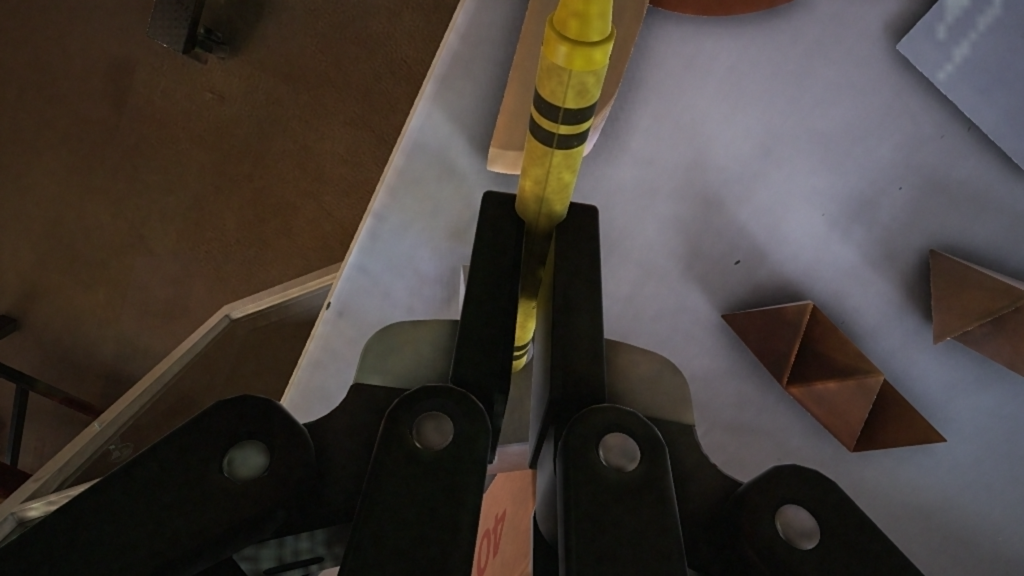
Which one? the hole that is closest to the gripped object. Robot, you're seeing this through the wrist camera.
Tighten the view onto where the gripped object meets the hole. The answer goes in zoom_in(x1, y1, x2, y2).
zoom_in(420, 260, 590, 430)
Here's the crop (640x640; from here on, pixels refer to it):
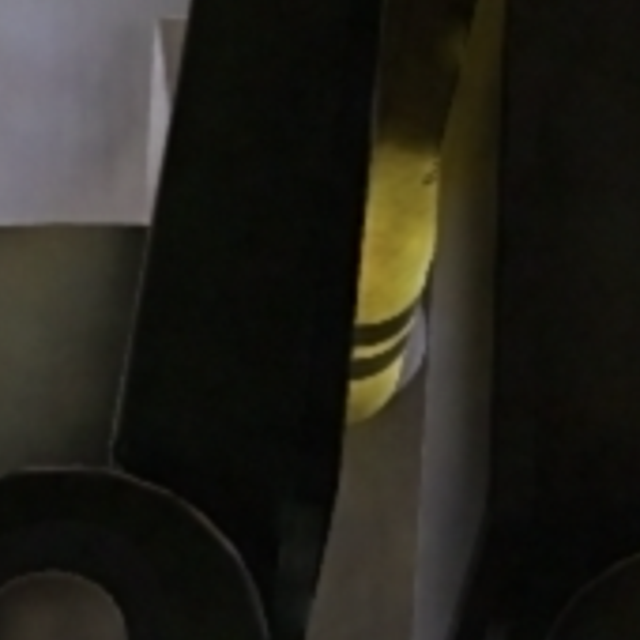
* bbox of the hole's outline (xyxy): [257, 252, 426, 407]
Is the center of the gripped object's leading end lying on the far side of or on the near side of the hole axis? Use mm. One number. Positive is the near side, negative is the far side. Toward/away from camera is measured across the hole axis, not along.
3.2
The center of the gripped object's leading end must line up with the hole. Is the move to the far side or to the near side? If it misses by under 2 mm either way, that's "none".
far side
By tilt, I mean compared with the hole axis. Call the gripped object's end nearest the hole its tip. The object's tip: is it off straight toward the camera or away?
Toward, by 4°.
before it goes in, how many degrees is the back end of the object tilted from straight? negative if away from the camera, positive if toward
-4°
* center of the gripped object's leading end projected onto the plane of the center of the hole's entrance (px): (328, 373)
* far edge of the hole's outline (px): (360, 254)
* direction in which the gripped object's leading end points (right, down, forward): [-0.11, 0.56, 0.82]
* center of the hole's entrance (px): (342, 328)
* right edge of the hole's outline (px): (425, 349)
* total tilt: 4°
